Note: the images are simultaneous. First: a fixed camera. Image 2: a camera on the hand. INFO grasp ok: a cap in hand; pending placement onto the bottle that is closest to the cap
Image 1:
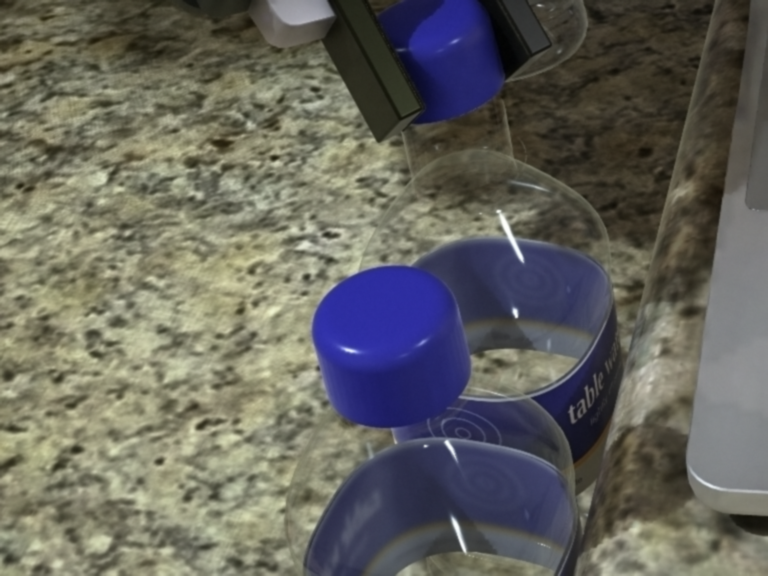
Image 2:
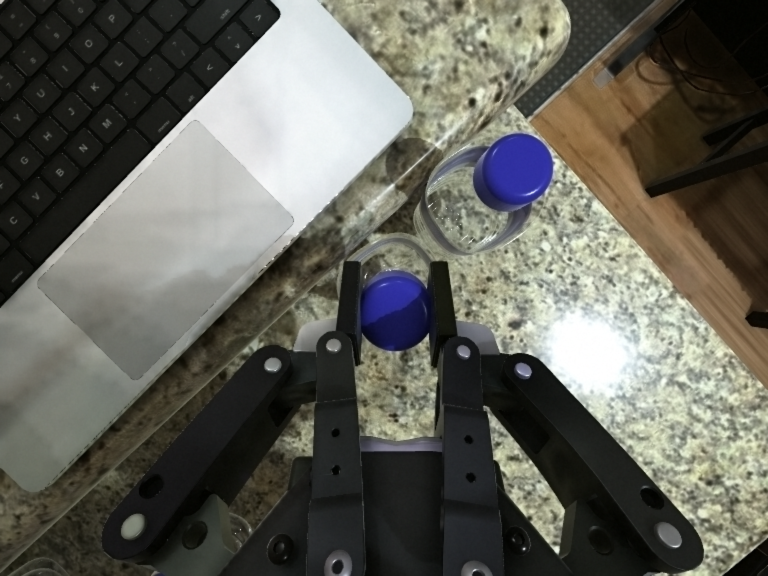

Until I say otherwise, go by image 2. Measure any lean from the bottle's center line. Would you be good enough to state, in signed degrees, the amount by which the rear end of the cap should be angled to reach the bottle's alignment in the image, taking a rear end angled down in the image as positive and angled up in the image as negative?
-8°
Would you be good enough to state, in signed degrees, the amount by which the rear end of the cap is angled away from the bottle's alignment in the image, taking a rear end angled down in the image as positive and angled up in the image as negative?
+8°
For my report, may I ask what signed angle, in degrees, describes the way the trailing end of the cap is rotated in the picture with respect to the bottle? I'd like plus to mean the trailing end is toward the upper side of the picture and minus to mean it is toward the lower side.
-8°
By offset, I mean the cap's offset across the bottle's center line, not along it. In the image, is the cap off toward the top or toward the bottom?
Bottom
